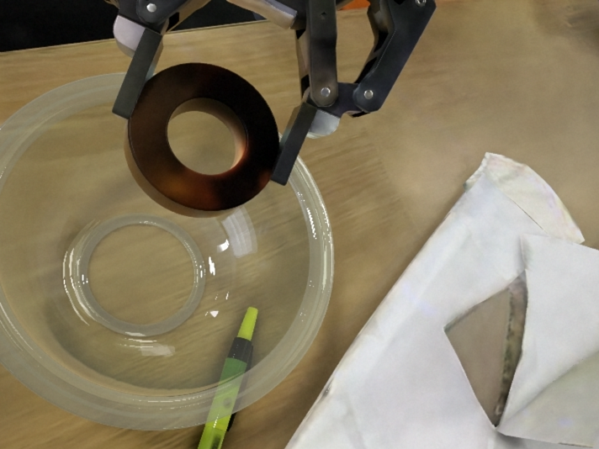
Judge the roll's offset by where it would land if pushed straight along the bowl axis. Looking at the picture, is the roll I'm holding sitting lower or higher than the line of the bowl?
higher

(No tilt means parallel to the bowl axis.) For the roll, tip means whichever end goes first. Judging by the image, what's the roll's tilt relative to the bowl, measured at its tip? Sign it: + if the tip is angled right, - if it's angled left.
2°

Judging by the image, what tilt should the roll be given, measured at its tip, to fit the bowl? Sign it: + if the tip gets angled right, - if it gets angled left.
-2°

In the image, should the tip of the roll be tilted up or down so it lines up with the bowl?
down

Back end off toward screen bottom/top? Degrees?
Toward screen bottom, 9°

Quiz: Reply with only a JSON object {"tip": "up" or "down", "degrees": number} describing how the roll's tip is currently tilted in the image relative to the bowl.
{"tip": "up", "degrees": 9}

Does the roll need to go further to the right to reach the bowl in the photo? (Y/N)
N

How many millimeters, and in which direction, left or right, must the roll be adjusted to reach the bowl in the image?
4 mm, left
